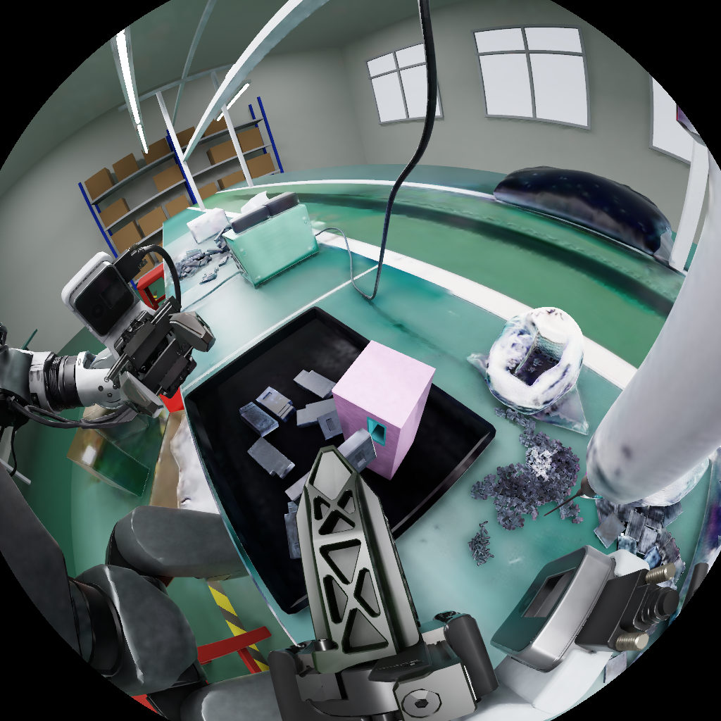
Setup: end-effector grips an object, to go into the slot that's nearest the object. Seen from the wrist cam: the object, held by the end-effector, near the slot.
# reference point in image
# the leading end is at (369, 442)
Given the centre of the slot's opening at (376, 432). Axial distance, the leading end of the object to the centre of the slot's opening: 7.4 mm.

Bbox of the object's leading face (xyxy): [361, 426, 377, 456]
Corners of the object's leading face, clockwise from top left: (361, 426), (371, 434), (377, 456), (368, 449)
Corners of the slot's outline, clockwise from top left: (368, 419), (384, 427), (383, 444), (369, 436)
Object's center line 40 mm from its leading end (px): (300, 502)
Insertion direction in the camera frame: [0.54, -0.68, 0.49]
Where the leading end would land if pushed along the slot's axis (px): (378, 429)
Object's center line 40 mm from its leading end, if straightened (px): (317, 517)
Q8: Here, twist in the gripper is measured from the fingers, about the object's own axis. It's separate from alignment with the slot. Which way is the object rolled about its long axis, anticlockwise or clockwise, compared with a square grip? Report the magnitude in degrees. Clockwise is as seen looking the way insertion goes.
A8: Anticlockwise, 3°
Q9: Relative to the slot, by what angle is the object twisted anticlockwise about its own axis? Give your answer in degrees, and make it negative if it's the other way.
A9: 14
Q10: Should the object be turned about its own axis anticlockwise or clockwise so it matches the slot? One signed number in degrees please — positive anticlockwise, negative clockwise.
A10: -14
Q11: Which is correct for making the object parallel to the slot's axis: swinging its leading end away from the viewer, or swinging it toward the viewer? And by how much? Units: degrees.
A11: Toward, 1°
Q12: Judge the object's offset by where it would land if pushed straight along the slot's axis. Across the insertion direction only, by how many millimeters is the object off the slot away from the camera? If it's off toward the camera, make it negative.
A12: -4.6 mm
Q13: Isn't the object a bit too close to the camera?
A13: Yes
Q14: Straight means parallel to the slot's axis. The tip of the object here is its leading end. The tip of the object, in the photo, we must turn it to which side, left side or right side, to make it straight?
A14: left
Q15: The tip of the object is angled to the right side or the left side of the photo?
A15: It is angled to the right side.
